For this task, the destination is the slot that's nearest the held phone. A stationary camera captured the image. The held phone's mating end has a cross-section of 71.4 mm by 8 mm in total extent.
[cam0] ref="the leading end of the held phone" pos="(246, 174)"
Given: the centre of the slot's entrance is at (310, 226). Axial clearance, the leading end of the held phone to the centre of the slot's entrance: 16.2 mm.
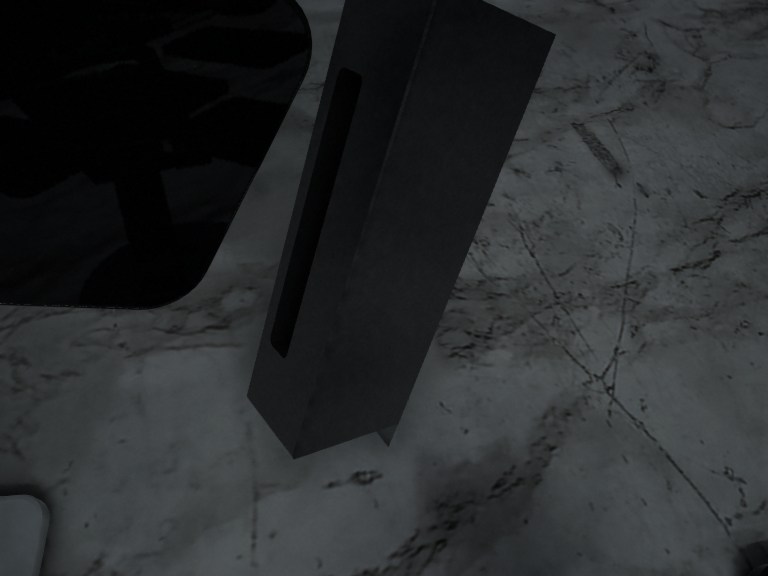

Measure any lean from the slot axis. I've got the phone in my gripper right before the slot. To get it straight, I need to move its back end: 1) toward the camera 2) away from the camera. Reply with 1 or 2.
2
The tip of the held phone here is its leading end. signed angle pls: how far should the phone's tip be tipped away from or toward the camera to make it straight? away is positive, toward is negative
-7°
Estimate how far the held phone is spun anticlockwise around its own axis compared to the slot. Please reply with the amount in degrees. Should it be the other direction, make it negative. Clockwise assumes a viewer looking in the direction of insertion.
-8
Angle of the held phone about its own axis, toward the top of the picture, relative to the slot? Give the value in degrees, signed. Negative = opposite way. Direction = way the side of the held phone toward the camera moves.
-8
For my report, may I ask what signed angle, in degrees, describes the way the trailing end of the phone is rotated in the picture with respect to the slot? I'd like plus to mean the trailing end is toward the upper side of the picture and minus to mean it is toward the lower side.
+9°
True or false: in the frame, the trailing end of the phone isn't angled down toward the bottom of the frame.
True
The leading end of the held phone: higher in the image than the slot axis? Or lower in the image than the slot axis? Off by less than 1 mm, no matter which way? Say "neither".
Higher
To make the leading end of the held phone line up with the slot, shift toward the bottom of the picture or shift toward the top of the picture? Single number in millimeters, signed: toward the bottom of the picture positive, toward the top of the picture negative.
11
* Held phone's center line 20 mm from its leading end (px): (157, 150)
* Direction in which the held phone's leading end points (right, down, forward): [0.63, 0.07, 0.77]
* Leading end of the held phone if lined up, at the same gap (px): (248, 226)
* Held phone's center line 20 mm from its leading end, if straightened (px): (151, 168)
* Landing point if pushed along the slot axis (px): (308, 179)
